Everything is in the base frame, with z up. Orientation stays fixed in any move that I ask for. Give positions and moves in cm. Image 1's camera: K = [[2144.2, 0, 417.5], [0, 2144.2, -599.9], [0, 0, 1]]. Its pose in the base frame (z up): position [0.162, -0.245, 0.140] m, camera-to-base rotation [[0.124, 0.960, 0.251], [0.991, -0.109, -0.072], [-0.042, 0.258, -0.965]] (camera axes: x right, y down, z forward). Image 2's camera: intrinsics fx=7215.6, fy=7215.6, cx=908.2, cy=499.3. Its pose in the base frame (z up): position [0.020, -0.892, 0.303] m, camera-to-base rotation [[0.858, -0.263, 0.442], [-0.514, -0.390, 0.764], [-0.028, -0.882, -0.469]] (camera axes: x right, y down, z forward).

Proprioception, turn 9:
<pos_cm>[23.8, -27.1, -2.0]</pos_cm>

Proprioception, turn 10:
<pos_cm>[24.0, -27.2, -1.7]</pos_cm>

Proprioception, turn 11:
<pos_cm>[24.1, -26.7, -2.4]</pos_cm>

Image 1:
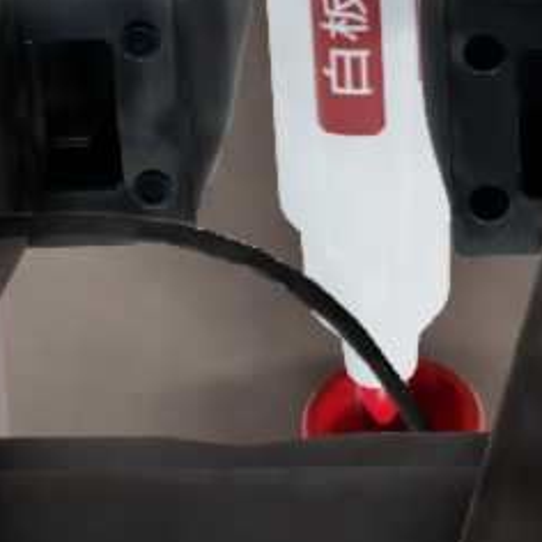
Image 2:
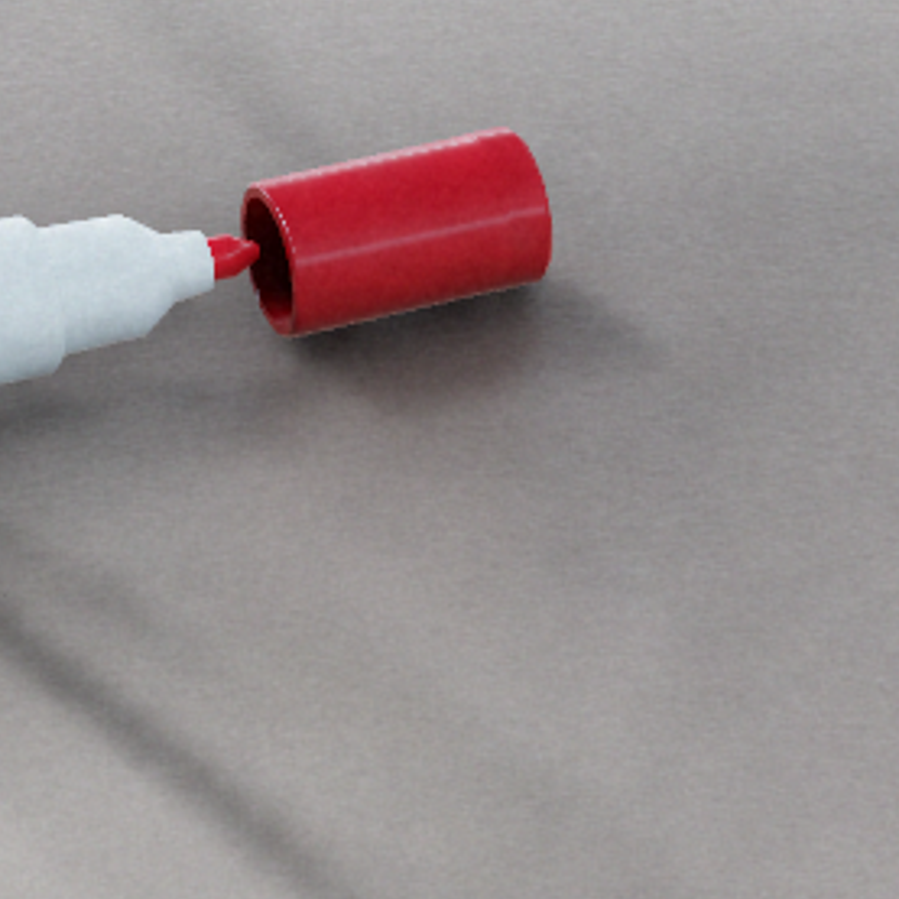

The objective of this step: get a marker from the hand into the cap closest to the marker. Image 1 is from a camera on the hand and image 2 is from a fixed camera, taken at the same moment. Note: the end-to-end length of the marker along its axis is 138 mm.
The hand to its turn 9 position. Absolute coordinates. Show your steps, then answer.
Now at [24.1, -26.7, -2.4]
Move by [-0.3, -0.4, 0.4]
x: 24.1 - 0.3 = 23.8
y: -26.7 - 0.4 = -27.1
z: -2.4 + 0.4 = -2.0
Answer: [23.8, -27.1, -2.0]

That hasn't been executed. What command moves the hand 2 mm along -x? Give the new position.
[23.9, -26.7, -2.4]

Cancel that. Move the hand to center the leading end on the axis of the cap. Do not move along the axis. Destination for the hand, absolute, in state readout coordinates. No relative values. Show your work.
Now at [24.1, -26.7, -2.4]
Move by [0.0, 0.1, -0.2]
x: 24.1 + 0.0 = 24.1
y: -26.7 + 0.1 = -26.6
z: -2.4 - 0.2 = -2.6
Answer: [24.1, -26.6, -2.6]
